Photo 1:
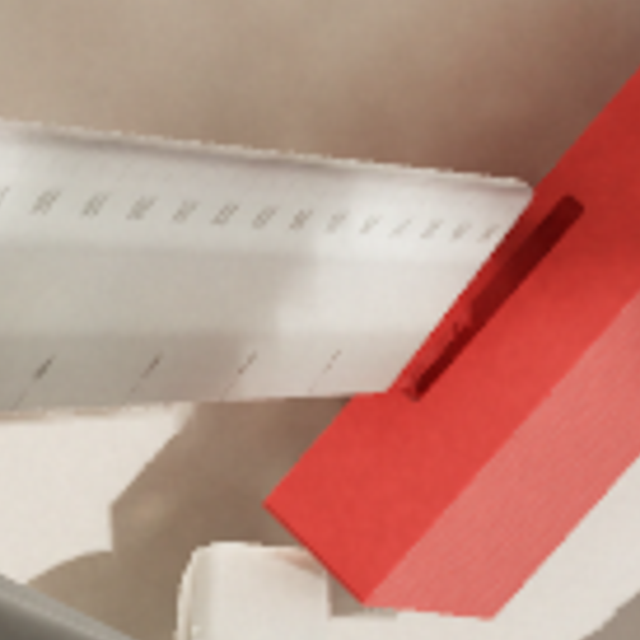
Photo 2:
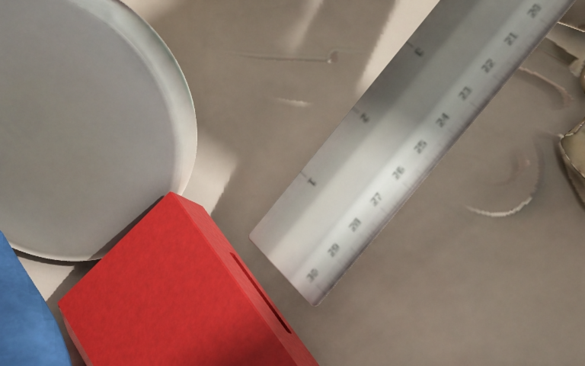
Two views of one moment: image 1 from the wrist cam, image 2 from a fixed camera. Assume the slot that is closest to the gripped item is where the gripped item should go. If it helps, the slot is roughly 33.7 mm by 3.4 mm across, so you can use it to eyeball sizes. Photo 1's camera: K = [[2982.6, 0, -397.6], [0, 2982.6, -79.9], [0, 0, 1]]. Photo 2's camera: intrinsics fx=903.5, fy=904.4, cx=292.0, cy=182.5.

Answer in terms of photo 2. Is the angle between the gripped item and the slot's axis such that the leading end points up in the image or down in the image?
down
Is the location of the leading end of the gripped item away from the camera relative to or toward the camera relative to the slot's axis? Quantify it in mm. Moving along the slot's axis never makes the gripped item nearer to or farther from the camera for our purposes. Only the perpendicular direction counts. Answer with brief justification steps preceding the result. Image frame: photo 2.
Photo 2: leading end at [280, 271], slot at [259, 291]
Photo 1: leading end at [453, 287], slot at [490, 299]
Let g be the gap along the axis, d the offset away from photo 2's camera, and s the offset downward in photo 2
s ≈ -0.1 mm
In photo 2 it looks 8.7 mm out along the axis: 0.97 g + 0.25 d = 8.7
In photo 1 it looks 4.7 mm out along the axis: 0.33 g + 0.94 d + 0.09 s = 4.7
Solving: g = 8.4 mm, d = 2.0 mm
Answer: away, 2.0 mm
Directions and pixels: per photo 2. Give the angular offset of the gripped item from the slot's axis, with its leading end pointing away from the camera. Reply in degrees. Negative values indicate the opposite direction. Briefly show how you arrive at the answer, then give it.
If it were straight, the gripped item would be seen about 77° from end-on
It's seen about 77° from end-on
Its back end leans 77 - 77 = 0°
Answer: 0
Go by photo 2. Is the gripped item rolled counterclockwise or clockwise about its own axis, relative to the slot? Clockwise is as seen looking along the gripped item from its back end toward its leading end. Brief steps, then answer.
Across its leading end, its midline runs from [247, 237] to [314, 308]
Matched to the slot, that would run from [248, 237] to [314, 307]
So it's rolled about 2° counterclockwise
Answer: counterclockwise
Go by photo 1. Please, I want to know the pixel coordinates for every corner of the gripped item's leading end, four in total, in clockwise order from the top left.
[522, 178], [539, 191], [385, 394], [370, 381]
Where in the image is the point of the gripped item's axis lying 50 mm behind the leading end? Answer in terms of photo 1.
[301, 283]
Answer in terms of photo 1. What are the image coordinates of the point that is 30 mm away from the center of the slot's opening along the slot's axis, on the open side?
[411, 268]
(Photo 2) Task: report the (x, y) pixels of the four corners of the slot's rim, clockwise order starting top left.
[228, 251], [233, 253], [292, 334], [287, 332]
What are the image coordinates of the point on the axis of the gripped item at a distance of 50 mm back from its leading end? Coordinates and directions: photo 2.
[384, 146]
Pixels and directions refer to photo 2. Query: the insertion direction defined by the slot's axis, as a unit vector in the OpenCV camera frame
[-0.71, 0.69, 0.14]
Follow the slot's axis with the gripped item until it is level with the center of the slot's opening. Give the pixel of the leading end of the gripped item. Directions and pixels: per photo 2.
[260, 290]
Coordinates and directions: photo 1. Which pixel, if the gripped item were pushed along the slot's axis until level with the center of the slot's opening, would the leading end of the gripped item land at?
[475, 296]
